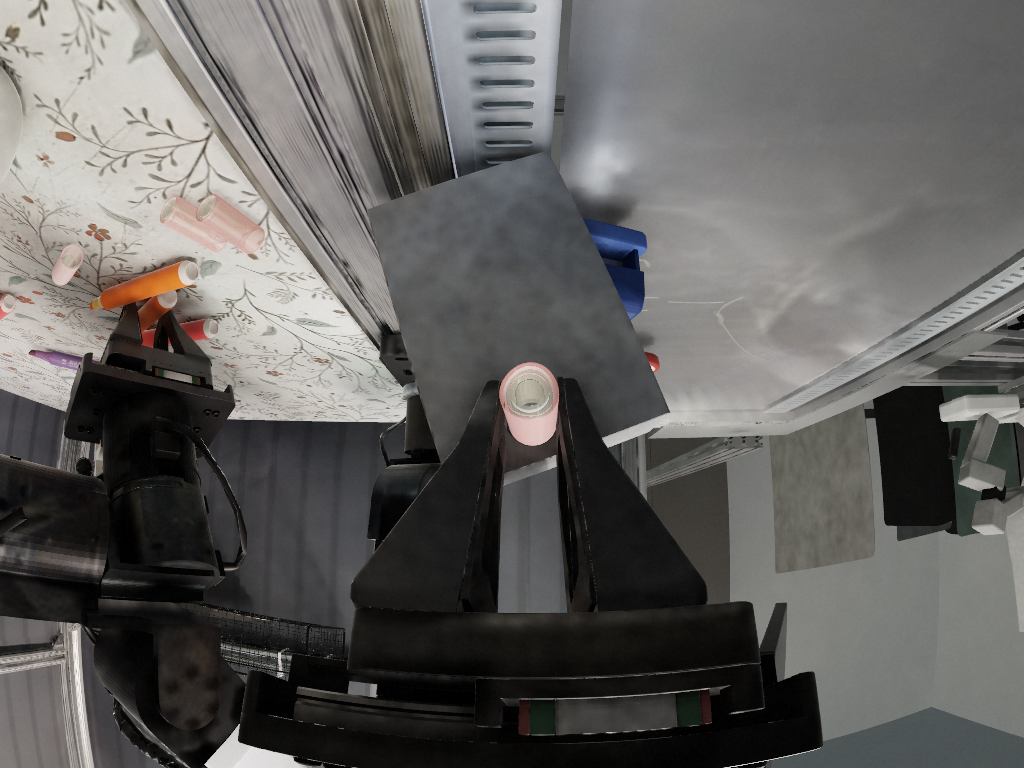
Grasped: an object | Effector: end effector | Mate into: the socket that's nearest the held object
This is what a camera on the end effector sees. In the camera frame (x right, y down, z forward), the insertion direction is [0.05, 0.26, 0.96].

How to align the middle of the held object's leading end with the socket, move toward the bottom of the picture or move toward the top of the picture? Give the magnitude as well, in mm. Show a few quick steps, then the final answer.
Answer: Leading end at (532, 421), socket at (532, 414)
Gap along the axis ≈ 1.6 mm
Pushed straight in, it lands at (532, 422)
Its miss has a component of 7.9 px toward the bottom of the picture
Scale that way ≈ 3.14 px/mm
Offset = 7.9 / 3.14 = 2.5 mm
So: 2.5 mm up
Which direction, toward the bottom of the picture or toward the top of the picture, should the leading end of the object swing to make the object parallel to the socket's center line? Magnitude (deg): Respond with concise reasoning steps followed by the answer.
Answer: Leading end at (532, 421)
30 mm back along its center line: (529, 396)
If it were straight, that would be at (531, 399)
The difference has a component of 2.8 px toward the top of the picture
At about 3.83 px/mm, that's 2.8 / 3.83 = 0.7 mm
Its tail end leans asin(0.7 / 30) = 1° that way, so its leading end points toward the bottom of the picture
So: 1° up
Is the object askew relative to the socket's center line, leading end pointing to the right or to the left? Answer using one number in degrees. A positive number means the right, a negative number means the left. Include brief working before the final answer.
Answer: Leading end at (532, 421)
30 mm back along its center line: (529, 396)
If it were straight, that would be at (531, 399)
The difference has a component of 1.4 px to the left
At about 3.94 px/mm, that's 1.4 / 3.94 = 0.4 mm
Its tail end leans asin(0.4 / 30) = 1° that way, so its leading end points to the right
So: 1
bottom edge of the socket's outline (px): (532, 444)
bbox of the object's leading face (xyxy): [508, 398, 557, 445]
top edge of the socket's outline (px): (532, 386)
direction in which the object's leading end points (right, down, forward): [0.06, 0.28, 0.96]
